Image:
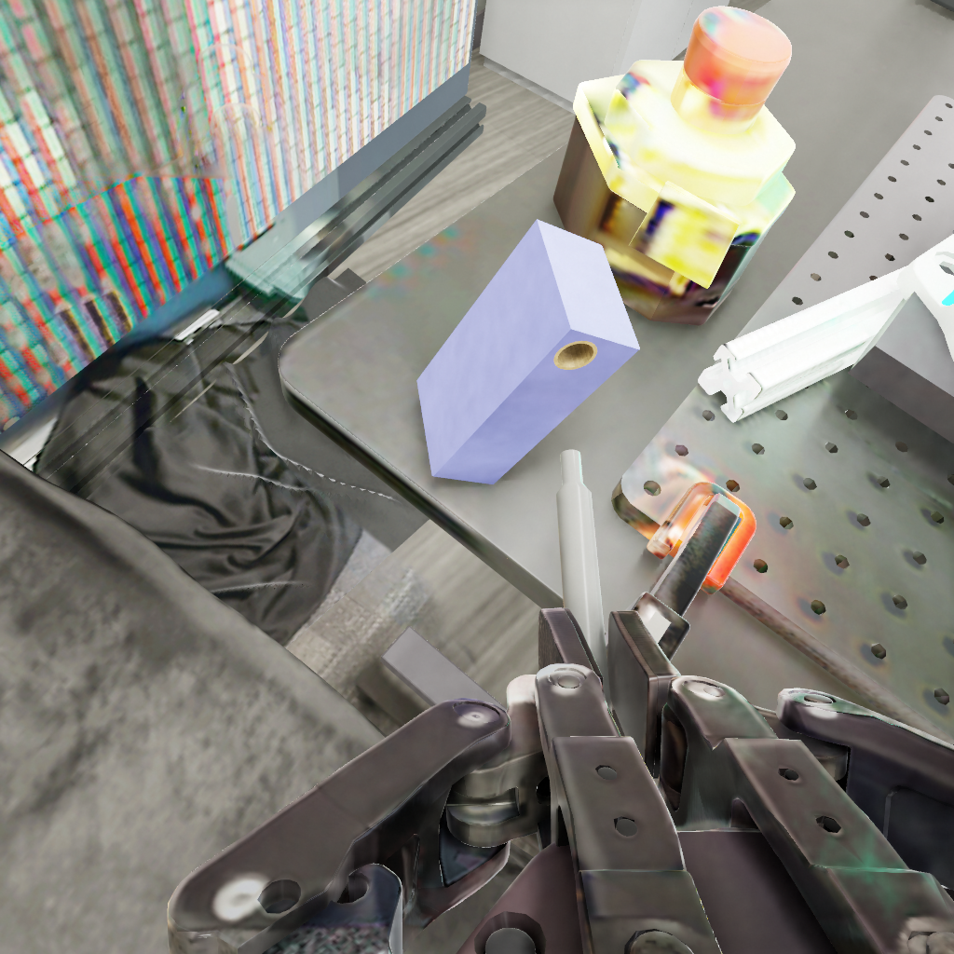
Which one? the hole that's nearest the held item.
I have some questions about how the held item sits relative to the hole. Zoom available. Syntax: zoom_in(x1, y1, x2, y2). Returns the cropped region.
zoom_in(360, 290, 690, 620)
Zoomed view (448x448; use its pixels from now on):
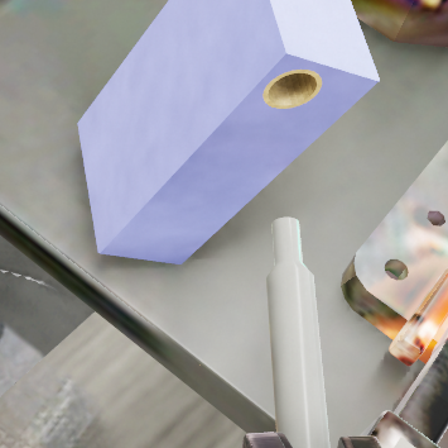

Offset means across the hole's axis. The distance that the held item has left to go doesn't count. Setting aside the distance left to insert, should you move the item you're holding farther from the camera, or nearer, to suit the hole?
Nearer
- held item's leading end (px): (285, 223)
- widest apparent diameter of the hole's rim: 51 px
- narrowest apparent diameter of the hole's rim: 30 px
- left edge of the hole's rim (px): (268, 97)
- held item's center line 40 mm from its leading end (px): (299, 401)
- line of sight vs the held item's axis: 61°
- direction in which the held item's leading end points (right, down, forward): [-0.01, -0.89, 0.45]
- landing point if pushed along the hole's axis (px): (252, 105)
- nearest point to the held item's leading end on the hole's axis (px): (329, 208)
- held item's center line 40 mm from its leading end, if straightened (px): (333, 396)
